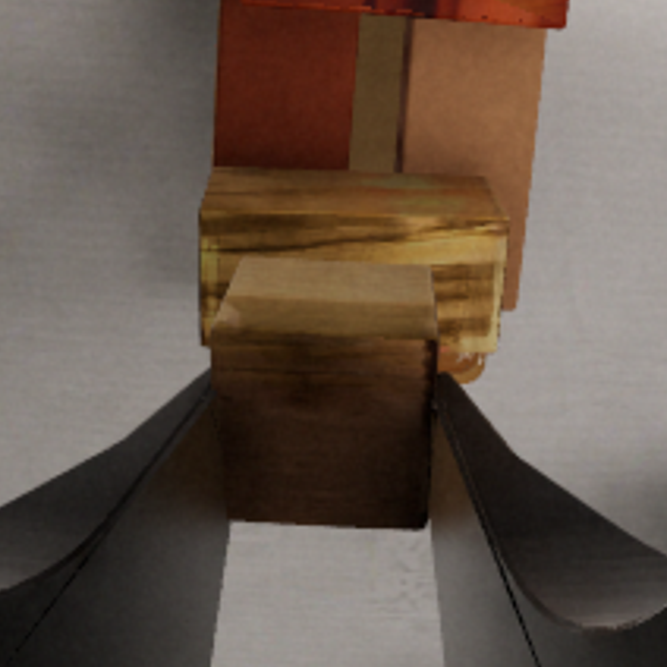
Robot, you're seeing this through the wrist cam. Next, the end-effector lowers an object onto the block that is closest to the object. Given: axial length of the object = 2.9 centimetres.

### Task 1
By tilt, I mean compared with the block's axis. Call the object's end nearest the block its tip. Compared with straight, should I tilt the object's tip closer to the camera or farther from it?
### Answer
Closer to the camera.
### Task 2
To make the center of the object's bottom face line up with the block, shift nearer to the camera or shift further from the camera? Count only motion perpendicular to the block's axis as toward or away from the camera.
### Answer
Further
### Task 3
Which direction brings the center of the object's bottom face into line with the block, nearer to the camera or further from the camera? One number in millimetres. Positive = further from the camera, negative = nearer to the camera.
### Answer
6.1
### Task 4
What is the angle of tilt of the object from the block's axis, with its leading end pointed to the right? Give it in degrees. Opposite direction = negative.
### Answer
5
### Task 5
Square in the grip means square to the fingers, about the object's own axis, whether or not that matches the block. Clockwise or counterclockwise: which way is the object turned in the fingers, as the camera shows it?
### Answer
clockwise
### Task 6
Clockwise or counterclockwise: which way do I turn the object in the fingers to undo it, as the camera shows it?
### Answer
counterclockwise
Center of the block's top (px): (353, 285)
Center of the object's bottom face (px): (333, 347)
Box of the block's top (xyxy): [197, 208, 512, 355]
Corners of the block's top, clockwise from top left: (197, 208), (512, 217), (498, 355), (198, 350)
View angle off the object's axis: 24 degrees
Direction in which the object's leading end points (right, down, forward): [-0.05, -0.26, 0.96]
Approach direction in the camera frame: [-0.13, -0.31, 0.94]
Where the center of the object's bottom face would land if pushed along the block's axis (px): (327, 258)
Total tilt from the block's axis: 6 degrees
